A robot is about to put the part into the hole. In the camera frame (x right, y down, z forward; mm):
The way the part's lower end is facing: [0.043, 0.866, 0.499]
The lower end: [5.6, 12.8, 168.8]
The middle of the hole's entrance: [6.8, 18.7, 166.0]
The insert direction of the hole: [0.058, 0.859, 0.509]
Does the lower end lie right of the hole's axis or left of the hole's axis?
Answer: left
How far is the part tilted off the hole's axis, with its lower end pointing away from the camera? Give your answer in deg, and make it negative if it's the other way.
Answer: -1
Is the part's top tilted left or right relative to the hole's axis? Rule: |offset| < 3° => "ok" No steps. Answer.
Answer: ok
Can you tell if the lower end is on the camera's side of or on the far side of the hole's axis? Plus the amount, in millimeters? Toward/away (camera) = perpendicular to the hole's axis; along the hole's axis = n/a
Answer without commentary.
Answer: far side, 5.4 mm
